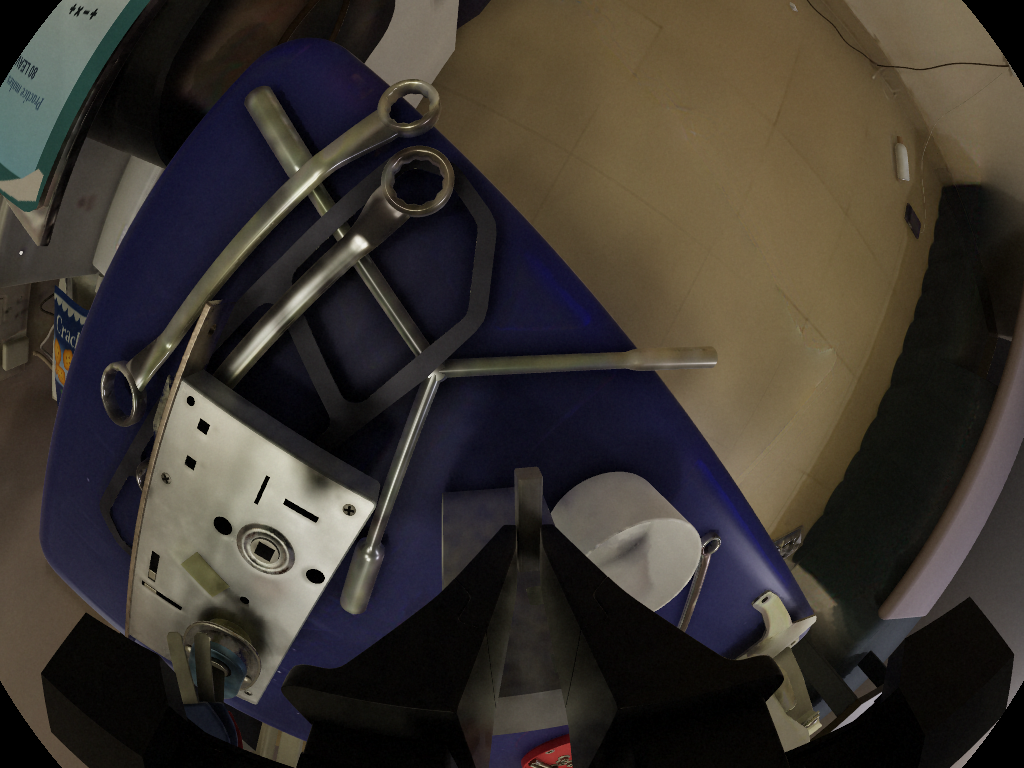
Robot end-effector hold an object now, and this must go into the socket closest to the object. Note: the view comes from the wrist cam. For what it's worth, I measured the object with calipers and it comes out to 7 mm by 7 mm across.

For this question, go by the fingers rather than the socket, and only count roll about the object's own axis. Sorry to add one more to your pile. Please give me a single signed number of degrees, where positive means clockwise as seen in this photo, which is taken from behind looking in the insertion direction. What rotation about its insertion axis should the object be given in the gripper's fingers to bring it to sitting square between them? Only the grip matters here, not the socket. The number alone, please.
9

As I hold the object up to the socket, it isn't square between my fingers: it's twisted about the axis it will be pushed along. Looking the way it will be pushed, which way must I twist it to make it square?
Clockwise

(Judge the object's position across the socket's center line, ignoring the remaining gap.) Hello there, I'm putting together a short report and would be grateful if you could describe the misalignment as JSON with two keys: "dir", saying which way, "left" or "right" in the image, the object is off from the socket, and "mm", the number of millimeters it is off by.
{"dir": "left", "mm": 4.3}

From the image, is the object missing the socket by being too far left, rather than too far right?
Yes

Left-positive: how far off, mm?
4.3 mm

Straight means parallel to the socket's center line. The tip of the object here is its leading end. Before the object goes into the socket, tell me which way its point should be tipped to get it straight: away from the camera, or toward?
Away

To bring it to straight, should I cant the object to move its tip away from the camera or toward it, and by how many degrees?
Tip away from the camera, 4°

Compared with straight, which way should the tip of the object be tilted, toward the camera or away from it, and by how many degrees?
Away from the camera, 4°
